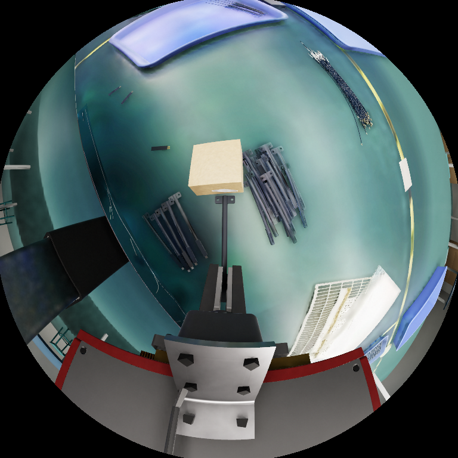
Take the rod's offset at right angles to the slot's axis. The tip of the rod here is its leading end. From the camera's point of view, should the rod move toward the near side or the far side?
Toward the near side.
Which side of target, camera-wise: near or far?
Far.
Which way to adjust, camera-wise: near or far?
Near.
